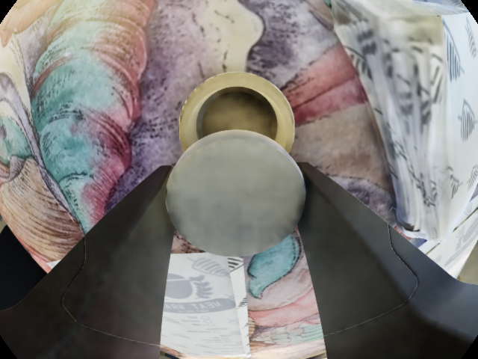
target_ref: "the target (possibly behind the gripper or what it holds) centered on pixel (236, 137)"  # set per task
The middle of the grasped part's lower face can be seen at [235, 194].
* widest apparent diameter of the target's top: 114 px
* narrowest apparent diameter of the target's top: 109 px
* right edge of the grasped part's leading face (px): [297, 193]
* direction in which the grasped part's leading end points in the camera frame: [-0.06, -0.44, 0.90]

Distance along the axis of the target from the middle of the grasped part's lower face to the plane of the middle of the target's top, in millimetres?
Hard to tell from nearly end-on: probably 1 to 12 mm. A look from the side would settle it.
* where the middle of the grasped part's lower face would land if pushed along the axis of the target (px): [235, 187]
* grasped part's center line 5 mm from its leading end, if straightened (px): [235, 203]
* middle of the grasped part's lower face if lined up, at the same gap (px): [236, 141]

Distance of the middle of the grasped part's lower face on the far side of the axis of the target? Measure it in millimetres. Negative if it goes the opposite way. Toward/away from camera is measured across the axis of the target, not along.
+16.4

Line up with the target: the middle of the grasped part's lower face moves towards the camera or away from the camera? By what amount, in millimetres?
towards, 16.4 mm
